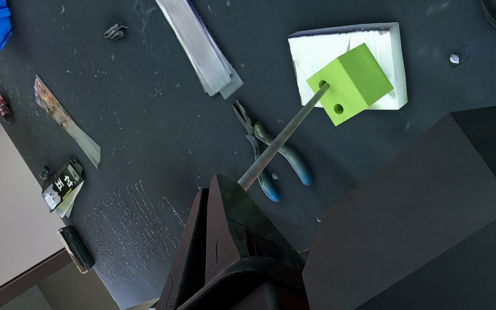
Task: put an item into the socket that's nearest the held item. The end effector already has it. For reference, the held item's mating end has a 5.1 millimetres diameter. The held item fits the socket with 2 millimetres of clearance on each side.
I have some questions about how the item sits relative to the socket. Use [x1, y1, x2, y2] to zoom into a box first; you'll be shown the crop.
[270, 30, 370, 130]
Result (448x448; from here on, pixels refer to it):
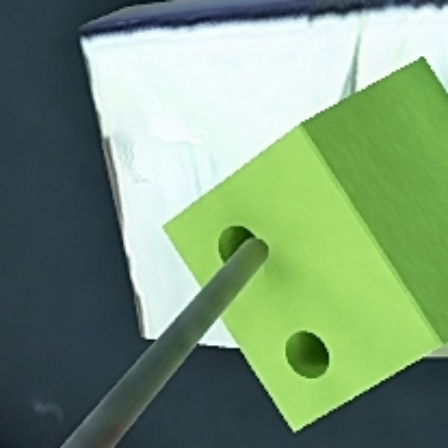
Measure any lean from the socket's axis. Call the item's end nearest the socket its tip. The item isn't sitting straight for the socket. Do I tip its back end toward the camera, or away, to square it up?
Away
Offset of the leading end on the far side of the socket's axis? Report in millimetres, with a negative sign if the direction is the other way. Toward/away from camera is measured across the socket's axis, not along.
-5.1
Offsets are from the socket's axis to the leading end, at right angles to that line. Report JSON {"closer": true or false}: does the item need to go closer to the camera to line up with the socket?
{"closer": false}
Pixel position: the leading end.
(255, 251)
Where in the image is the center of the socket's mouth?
(239, 250)
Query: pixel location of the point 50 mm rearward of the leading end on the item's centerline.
(201, 316)
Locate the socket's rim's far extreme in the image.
(222, 261)
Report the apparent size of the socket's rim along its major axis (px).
52 px
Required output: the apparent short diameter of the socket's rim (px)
41 px
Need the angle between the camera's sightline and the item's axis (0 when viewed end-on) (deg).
15°
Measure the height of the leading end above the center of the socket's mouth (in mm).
3.0 mm
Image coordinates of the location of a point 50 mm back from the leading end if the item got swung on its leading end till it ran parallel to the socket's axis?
(89, 351)
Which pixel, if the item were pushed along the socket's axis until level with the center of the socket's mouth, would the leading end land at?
(264, 246)
